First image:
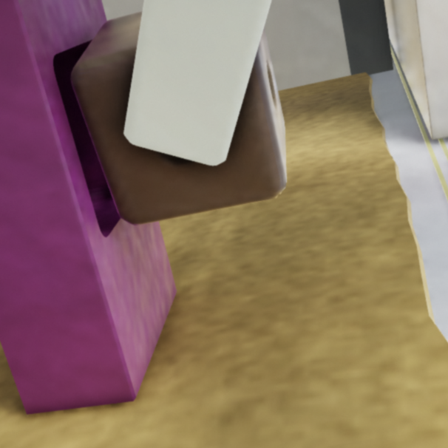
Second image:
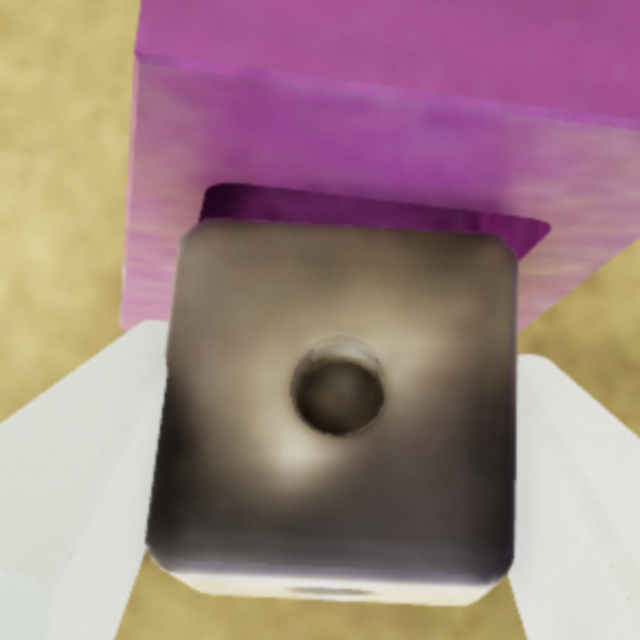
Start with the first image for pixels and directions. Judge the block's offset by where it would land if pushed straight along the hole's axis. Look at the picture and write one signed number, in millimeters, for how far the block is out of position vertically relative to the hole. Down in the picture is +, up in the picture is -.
-1.7 mm

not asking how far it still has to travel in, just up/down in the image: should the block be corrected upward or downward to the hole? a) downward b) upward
a

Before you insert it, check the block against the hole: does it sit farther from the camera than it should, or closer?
Closer

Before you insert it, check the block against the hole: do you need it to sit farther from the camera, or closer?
Farther

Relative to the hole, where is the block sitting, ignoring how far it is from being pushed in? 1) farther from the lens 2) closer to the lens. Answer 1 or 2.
2
